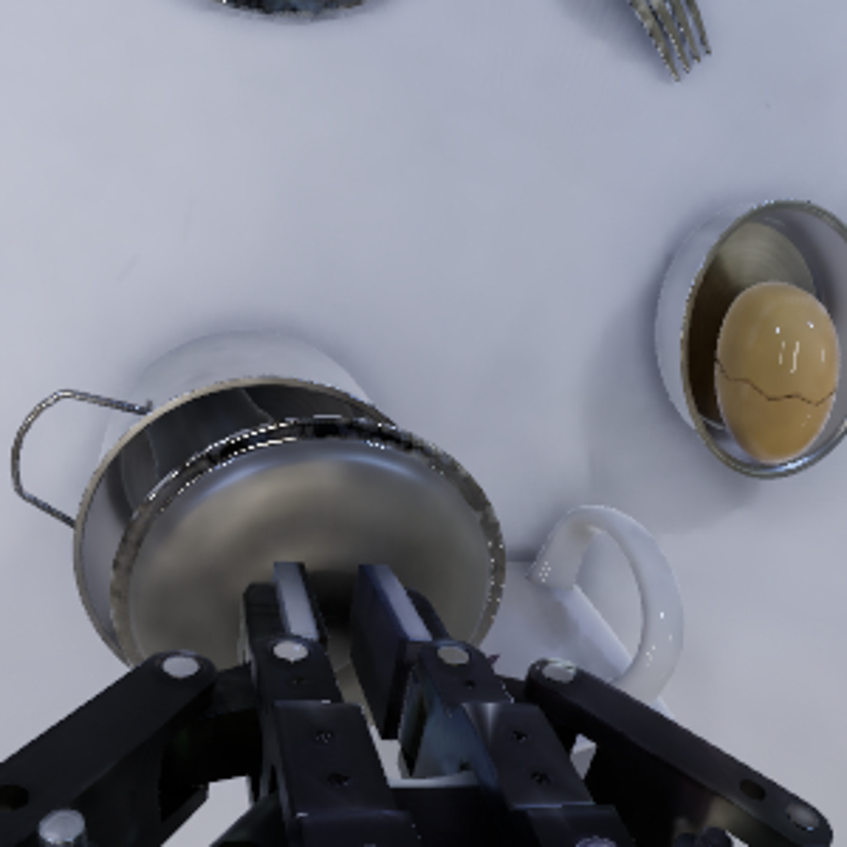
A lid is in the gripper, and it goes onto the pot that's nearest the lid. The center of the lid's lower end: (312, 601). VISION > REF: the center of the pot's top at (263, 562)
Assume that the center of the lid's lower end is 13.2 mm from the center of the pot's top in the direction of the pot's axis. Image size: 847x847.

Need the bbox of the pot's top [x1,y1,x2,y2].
[74, 378, 446, 712]
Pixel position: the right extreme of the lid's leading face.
(505, 559)
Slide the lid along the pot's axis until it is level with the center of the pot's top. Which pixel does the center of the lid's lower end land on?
(304, 574)
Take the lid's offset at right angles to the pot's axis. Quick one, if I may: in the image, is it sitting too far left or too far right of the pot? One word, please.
right
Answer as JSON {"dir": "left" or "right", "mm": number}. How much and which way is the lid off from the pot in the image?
{"dir": "right", "mm": 9.4}
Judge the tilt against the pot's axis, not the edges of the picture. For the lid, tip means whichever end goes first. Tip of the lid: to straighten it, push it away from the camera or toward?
Away
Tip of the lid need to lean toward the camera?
No
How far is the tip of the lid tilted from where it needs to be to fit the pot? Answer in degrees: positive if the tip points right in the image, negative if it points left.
+2°
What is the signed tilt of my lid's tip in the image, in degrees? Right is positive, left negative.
2°
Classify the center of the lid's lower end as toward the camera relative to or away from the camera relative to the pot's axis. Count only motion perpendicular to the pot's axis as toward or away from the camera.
away
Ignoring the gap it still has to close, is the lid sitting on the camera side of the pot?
No
